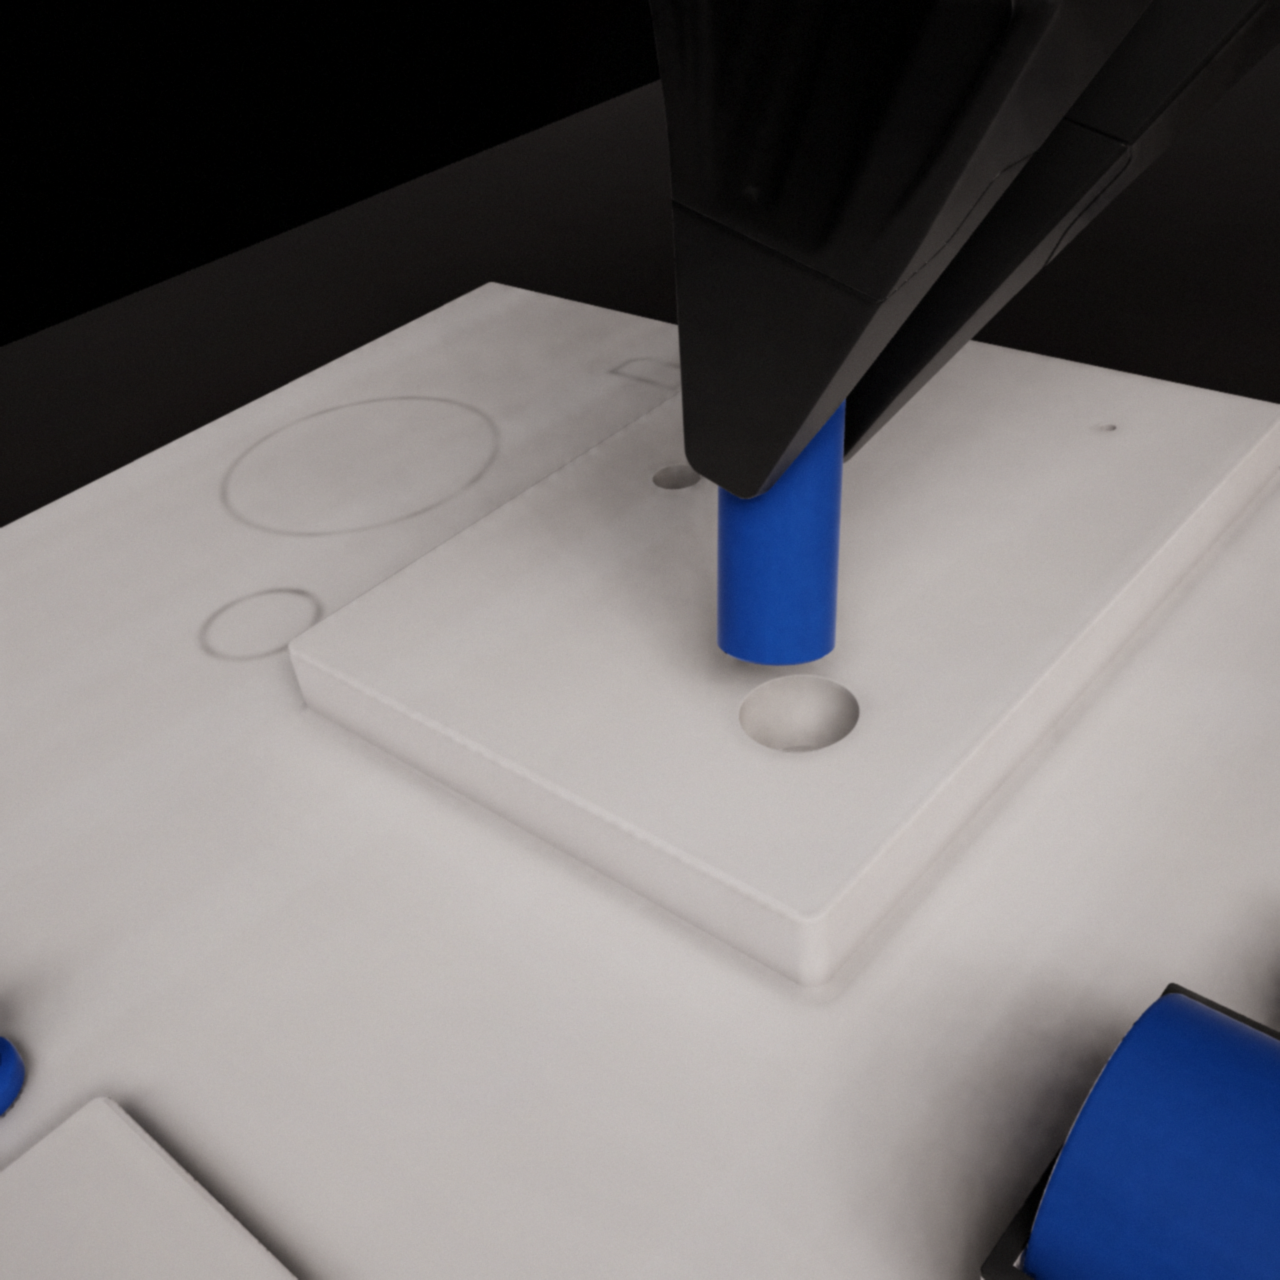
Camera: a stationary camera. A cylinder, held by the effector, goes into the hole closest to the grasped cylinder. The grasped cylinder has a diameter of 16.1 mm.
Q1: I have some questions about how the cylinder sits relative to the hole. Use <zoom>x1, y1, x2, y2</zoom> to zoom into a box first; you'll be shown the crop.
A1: <zoom>610, 410, 1080, 880</zoom>
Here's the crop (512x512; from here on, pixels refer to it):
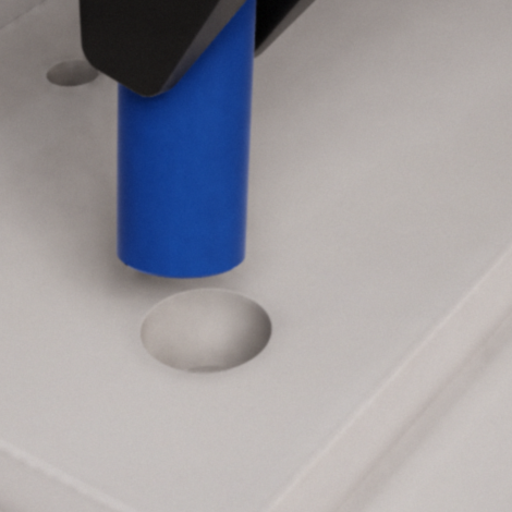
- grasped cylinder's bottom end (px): (180, 256)
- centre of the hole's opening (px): (205, 328)
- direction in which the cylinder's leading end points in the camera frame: [0.01, 0.94, 0.35]
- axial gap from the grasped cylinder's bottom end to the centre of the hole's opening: 12.1 mm
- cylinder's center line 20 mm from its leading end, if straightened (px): (170, 119)
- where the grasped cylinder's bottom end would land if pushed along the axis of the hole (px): (186, 330)
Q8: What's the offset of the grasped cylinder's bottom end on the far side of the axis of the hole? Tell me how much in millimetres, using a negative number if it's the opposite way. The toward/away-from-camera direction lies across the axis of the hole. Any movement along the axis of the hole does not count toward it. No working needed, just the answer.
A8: -0.2
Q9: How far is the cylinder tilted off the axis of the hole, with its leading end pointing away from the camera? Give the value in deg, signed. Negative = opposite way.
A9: -16
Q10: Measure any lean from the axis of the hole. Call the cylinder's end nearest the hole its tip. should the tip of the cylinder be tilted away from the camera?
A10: yes
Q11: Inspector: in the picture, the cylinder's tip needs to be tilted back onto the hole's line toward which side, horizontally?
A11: Right
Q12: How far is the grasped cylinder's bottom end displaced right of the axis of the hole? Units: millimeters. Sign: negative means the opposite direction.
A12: -2.5
